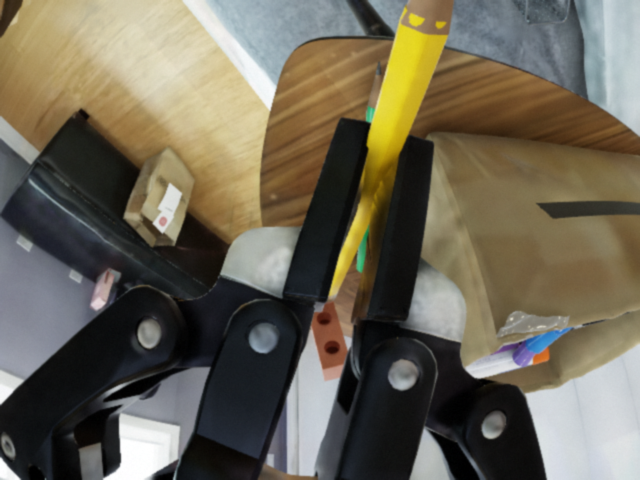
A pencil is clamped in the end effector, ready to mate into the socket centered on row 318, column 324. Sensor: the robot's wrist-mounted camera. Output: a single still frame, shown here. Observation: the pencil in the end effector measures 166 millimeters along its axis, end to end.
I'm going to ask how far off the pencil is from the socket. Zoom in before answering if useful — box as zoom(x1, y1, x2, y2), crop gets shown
zoom(260, 270, 360, 370)
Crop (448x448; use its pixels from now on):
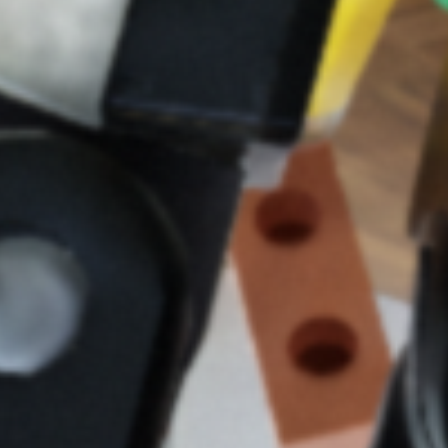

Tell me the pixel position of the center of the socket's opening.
(287, 216)

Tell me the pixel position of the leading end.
(301, 128)

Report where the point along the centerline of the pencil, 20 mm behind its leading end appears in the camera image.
(317, 83)

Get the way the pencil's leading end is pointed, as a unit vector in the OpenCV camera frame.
[-0.07, 0.41, 0.91]

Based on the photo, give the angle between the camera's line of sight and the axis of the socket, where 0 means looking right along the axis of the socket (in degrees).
22

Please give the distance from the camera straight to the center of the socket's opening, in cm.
18.3 cm

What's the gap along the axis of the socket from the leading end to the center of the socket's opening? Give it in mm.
11.3 mm

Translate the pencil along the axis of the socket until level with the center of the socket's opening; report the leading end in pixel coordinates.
(303, 166)

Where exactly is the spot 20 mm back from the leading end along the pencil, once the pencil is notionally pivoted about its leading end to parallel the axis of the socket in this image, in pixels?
(295, 48)

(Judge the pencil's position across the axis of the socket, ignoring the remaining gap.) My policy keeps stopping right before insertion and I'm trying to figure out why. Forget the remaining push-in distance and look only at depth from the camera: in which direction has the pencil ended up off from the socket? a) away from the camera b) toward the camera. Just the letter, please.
a

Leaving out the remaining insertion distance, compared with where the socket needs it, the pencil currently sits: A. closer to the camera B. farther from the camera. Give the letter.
B

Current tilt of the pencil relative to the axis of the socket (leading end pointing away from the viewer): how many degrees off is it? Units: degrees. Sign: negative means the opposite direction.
12

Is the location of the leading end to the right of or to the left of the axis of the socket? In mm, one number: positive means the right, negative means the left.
2.5

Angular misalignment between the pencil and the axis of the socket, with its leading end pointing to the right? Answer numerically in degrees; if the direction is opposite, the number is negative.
-6

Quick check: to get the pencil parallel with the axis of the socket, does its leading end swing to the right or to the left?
Right
